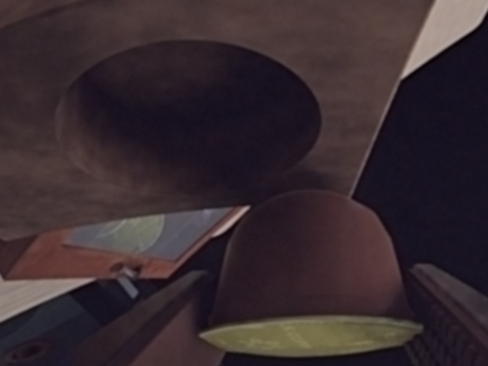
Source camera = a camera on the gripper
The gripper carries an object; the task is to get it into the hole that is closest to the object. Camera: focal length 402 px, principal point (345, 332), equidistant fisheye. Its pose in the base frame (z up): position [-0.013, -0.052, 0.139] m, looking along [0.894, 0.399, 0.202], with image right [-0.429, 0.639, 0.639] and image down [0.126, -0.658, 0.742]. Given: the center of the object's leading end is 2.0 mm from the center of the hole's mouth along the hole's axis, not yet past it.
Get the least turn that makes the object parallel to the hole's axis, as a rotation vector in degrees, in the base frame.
[-4, 1, 1]

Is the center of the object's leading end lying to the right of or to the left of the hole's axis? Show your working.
Leading end at (309, 207), hole at (186, 137)
Gap along the axis ≈ 2.0 mm
Pushed straight in, it lands at (308, 200)
Its miss has a component of 118.2 px to the right
Scale that way ≈ 4.63 px/mm
Offset = 118.2 / 4.63 = 25.5 mm
=> Right

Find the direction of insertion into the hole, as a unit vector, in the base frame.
[0.00, 0.63, -0.78]

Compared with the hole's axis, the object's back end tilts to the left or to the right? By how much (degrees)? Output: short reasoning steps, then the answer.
Leading end at (309, 207)
30 mm back along its center line: (311, 324)
If it were straight, that would be at (318, 324)
The difference has a component of 8.3 px to the left
At about 4.22 px/mm, that's 8.3 / 4.22 = 2.0 mm
Its back end leans asin(2.0 / 30) = 4° that way, so its leading end points to the right
=> Left, 4°

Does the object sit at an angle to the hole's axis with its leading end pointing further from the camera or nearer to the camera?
Further

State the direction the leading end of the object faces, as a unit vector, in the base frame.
[0.03, 0.68, -0.73]

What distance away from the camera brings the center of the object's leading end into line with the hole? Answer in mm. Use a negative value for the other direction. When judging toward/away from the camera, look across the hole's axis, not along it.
-31.4

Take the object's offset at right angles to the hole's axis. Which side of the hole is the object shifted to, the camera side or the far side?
The far side, 31.4 mm.

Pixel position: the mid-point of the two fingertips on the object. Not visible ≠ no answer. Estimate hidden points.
(311, 307)

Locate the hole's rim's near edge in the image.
(161, 41)

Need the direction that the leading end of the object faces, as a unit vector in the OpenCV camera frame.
[-0.04, -0.99, 0.15]

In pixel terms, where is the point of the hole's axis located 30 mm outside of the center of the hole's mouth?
(183, 298)

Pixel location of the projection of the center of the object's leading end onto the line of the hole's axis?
(186, 146)
